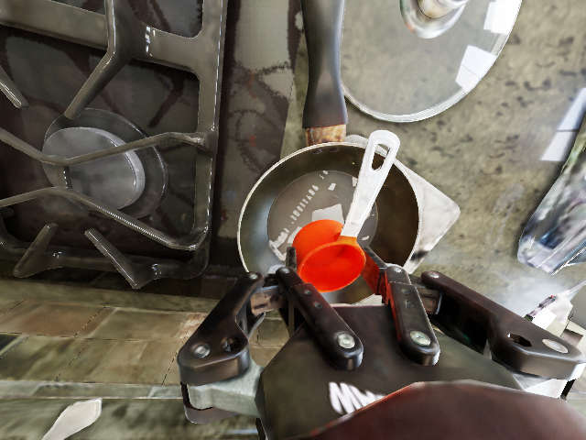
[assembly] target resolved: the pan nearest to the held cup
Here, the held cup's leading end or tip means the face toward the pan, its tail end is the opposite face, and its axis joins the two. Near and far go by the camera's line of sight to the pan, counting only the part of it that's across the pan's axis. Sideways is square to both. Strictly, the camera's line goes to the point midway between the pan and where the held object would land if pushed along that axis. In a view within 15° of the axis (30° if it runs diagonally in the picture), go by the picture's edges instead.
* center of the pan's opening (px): (331, 240)
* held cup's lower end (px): (320, 242)
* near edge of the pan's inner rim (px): (289, 157)
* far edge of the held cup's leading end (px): (329, 260)
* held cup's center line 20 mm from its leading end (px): (327, 258)
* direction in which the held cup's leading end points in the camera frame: [-0.17, -0.54, 0.82]
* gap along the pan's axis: 35.9 mm
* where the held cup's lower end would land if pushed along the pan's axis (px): (313, 226)
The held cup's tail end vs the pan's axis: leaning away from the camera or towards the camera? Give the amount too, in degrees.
12 degrees away
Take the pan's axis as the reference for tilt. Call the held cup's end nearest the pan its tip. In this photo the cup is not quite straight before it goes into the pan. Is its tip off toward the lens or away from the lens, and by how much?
Toward the lens, 12°
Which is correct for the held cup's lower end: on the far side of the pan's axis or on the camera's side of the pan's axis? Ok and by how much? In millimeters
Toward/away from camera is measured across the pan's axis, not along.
25.2 mm to the camera's side
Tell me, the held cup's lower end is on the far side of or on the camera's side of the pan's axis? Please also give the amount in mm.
25.2 mm to the camera's side
